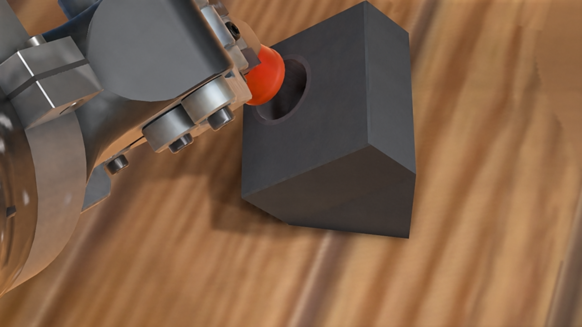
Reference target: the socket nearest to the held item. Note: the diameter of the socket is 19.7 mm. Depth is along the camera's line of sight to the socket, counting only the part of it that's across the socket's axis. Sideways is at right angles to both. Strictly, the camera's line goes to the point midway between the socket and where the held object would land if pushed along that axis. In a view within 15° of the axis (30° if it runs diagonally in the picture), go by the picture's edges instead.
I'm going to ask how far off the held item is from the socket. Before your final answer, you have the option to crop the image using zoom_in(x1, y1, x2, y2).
zoom_in(230, 50, 340, 160)
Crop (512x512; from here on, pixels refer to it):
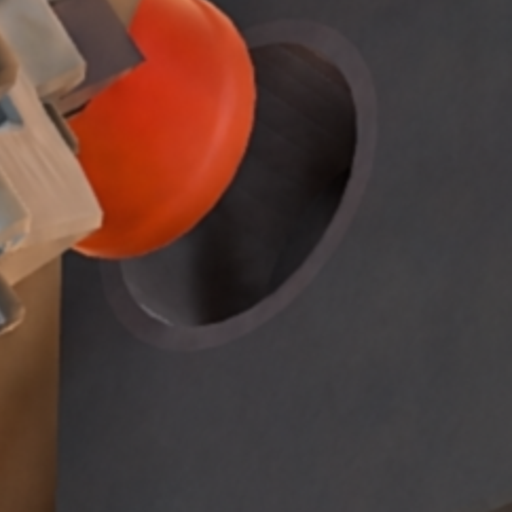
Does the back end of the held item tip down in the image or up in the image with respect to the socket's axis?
Down
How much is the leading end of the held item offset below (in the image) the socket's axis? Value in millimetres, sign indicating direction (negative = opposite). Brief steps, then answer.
Leading end at (143, 127), socket at (235, 183)
Gap along the axis ≈ 8.6 mm
Pushed straight in, it lands at (232, 185)
Its miss has a component of 3.3 px down in the image
Scale that way ≈ 15.89 px/mm
Offset = 3.3 / 15.89 = 0.2 mm
So: 0.2
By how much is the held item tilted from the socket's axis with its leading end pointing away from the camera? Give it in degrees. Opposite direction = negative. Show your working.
Leading end at (143, 127)
10 mm back along its center line: (46, 73)
If it were straight, that would be at (35, 56)
The difference has a component of 16.1 px towards the camera
At about 9.99 px/mm, that's 16.1 / 9.99 = 1.6 mm
Its back end leans asin(1.6 / 10) = 9° that way, so its leading end points away from the camera
So: 9
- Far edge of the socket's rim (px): (153, 130)
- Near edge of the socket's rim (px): (321, 239)
